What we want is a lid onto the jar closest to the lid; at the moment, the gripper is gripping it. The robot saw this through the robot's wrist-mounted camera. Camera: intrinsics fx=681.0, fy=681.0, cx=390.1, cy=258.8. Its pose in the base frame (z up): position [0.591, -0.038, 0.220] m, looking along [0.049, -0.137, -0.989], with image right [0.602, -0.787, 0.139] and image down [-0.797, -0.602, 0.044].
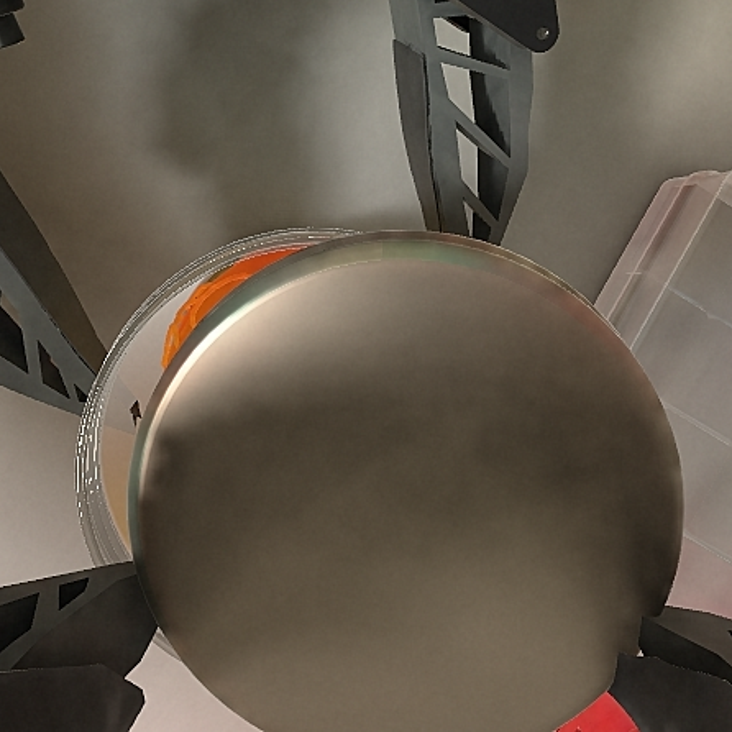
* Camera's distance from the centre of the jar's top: 12.5 cm
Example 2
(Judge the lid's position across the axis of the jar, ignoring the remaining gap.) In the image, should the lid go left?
Yes
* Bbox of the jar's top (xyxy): [73, 235, 541, 695]
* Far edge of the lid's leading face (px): [462, 724]
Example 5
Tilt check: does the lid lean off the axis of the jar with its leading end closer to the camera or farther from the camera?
Closer
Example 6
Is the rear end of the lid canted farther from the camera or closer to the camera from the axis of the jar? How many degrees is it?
2 deg farther
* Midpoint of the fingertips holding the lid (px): [395, 629]
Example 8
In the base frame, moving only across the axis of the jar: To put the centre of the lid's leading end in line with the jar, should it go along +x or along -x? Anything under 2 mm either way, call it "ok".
-x
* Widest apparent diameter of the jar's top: 476 px
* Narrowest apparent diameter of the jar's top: 447 px
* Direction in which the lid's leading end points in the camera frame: [0.02, -0.13, 0.99]
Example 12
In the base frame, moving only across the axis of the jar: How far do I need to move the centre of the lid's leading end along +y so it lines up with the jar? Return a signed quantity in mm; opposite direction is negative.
10.2
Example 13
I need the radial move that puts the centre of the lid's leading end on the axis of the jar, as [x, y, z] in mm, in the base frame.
[-8.1, 10.2, 0.0]
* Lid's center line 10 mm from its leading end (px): [403, 523]
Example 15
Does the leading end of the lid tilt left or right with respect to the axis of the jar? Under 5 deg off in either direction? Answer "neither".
Right
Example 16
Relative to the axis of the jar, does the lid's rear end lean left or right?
Left
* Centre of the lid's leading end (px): [403, 491]
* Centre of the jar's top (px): [318, 469]
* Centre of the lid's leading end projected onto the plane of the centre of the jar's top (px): [392, 464]
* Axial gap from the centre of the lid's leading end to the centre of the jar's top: 12.6 mm
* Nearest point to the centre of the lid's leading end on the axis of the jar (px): [320, 497]
